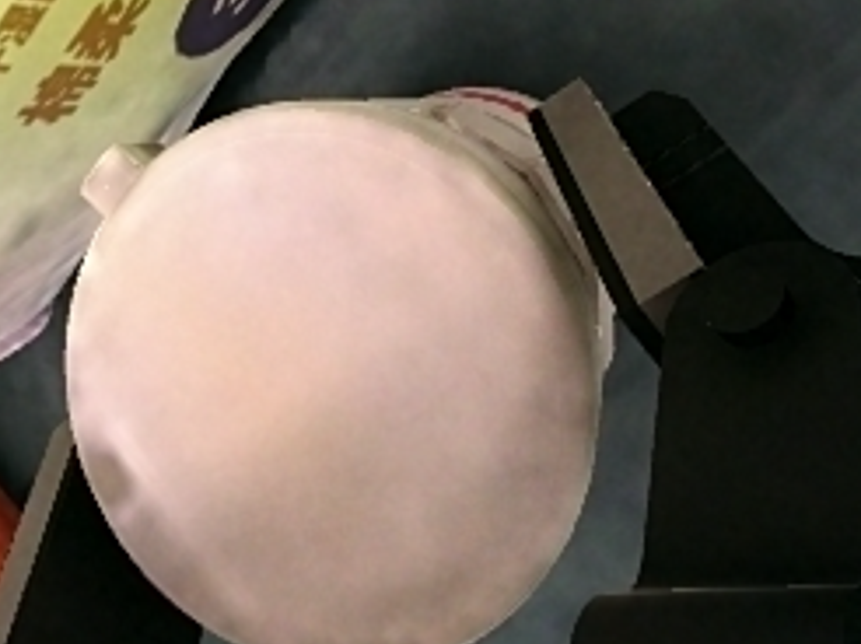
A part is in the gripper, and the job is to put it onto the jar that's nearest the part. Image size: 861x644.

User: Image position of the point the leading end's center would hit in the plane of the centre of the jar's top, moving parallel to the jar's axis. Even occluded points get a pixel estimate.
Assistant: (402, 295)
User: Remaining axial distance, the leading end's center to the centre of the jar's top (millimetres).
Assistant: 18.4 mm
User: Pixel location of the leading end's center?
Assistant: (345, 346)
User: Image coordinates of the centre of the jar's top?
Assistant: (393, 307)
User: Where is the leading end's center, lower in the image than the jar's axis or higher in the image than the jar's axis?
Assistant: higher
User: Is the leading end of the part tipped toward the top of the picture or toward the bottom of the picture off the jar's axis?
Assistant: down
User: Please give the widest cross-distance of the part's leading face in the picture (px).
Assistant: 514 px
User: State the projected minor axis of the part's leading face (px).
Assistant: 463 px
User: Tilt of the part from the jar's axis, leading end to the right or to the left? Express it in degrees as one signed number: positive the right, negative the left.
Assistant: -6
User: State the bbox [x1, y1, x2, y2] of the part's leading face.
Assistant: [126, 100, 602, 603]
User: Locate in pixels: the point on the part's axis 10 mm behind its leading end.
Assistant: (316, 372)
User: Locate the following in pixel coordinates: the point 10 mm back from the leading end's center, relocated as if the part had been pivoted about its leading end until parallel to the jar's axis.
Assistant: (306, 382)
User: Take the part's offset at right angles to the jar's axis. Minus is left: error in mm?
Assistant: 1.2 mm
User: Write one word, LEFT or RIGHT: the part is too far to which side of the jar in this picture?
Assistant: RIGHT
